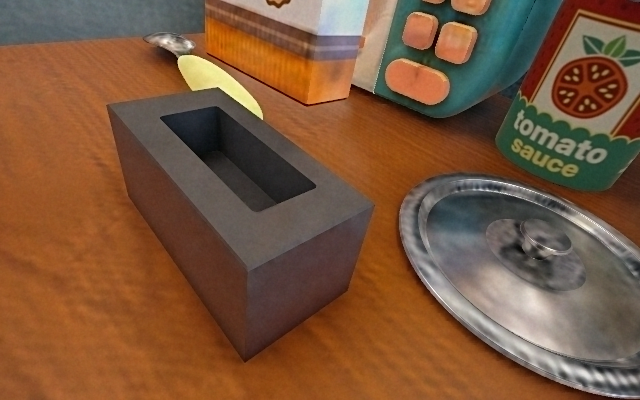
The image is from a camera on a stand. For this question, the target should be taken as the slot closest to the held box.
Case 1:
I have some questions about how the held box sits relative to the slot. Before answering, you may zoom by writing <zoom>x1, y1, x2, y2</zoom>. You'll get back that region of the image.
<zoom>110, 0, 470, 360</zoom>
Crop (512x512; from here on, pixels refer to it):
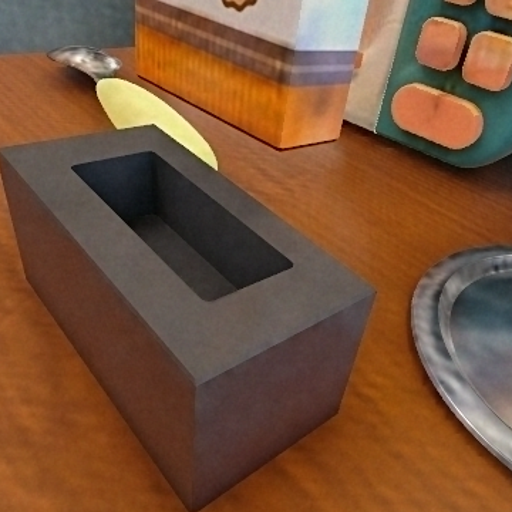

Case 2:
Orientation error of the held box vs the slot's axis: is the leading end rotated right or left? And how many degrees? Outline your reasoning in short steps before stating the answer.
Leading end at (230, 108)
10 mm back along its center line: (235, 58)
If it were straight, that would be at (233, 59)
The difference has a component of 1.4 px right
At about 5.07 px/mm, that's 1.4 / 5.07 = 0.3 mm
Its rear end leans asin(0.3 / 10) = 2° that way, so its leading end points left
Final answer: Left, 2°

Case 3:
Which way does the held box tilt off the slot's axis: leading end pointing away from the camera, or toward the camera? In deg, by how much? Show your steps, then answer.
Leading end at (230, 108)
10 mm back along its center line: (235, 58)
If it were straight, that would be at (233, 59)
The difference has a component of 1.0 px away from the camera
At about 1.47 px/mm, that's 1.0 / 1.47 = 0.7 mm
Its rear end leans asin(0.7 / 10) = 4° that way, so its leading end points toward the camera
Final answer: Toward, 4°

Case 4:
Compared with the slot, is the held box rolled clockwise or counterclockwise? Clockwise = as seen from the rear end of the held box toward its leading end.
Counterclockwise

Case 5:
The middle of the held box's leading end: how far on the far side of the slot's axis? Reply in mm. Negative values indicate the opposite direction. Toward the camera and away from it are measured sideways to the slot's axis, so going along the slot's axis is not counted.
22.2

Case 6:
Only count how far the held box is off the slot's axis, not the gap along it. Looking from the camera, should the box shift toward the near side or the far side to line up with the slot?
Near side

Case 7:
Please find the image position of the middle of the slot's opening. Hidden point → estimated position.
(173, 212)

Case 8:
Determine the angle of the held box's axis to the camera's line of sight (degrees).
74°

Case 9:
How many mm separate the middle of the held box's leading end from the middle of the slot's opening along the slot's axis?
12.5 mm

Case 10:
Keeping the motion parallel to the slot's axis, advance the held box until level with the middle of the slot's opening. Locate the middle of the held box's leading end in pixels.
(226, 163)
